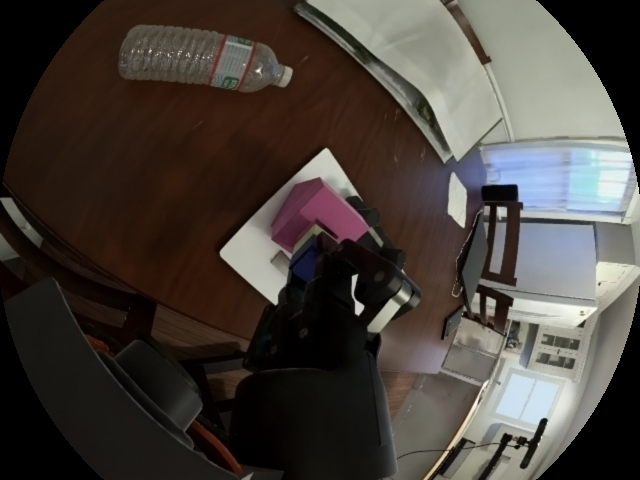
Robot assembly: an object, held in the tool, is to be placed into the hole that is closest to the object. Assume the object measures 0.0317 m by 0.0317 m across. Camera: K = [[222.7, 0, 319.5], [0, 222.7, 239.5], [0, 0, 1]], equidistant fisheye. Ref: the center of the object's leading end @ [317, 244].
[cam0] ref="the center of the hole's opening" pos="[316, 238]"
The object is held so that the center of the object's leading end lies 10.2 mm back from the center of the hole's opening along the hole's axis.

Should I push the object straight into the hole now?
Not yet. Tilt the object's back end 10 degrees to the right and 3 degrees away from the viewer, pivoting on its leading end. Roll it 4 degrees clockwise, as seen from its back end. Then guide it straight in.
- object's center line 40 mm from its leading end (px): [314, 268]
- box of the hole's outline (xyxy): [293, 217, 339, 257]
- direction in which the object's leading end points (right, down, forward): [0.06, -0.49, 0.87]
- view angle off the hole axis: 31 degrees
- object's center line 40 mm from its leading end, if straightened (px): [323, 269]
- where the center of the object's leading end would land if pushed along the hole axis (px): [316, 238]
